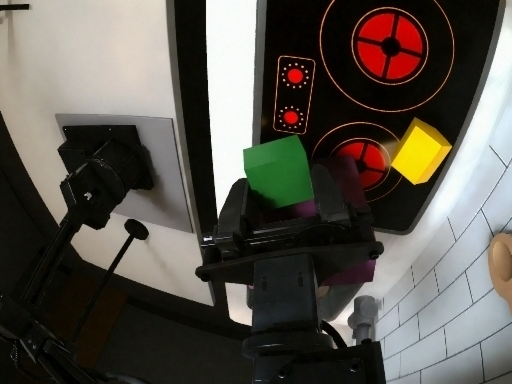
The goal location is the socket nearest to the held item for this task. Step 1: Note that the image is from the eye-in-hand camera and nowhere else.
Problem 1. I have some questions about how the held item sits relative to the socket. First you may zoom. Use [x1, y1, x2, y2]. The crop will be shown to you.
[230, 150, 380, 300]
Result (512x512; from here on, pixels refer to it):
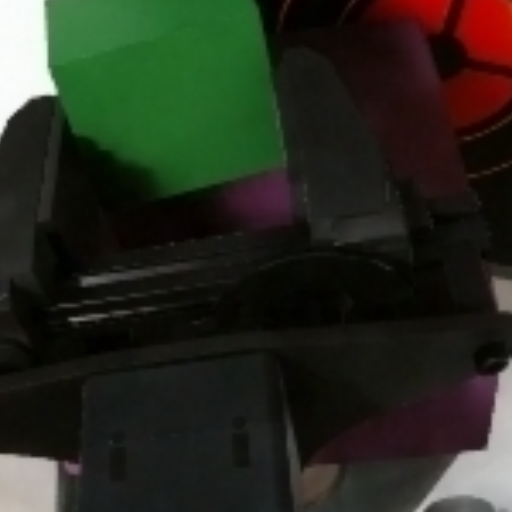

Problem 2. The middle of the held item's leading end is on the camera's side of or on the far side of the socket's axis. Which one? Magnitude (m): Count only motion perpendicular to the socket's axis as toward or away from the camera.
0.019 m to the far side

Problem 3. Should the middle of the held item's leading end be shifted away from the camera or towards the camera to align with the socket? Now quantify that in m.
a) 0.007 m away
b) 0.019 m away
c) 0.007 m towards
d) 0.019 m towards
d

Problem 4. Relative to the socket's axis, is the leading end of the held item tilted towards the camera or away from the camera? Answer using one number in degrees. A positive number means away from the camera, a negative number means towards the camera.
0

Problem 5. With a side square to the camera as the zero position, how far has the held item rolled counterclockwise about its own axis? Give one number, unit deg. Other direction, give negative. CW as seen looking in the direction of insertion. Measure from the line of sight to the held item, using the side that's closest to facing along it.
-1

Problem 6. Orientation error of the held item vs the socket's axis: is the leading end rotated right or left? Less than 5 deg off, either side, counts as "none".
none

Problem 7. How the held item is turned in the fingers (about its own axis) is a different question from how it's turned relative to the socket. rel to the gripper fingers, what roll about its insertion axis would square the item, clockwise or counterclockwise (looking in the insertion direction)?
clockwise

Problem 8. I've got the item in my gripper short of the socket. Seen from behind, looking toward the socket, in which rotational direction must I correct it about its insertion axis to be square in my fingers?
Clockwise

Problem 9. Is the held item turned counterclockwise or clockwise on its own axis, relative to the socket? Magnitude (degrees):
12 deg counterclockwise

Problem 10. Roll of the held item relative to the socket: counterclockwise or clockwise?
counterclockwise

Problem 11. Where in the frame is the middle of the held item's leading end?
(186, 149)

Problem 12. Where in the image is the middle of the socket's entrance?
(200, 250)

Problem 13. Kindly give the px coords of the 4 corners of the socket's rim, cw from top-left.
(107, 208), (303, 188), (309, 299), (88, 316)

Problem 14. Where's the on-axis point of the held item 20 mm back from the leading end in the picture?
(164, 73)

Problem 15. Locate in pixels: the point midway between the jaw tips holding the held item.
(177, 113)

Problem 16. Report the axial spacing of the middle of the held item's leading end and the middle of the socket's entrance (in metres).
0.011

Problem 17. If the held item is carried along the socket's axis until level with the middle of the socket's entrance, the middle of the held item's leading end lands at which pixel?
(195, 187)
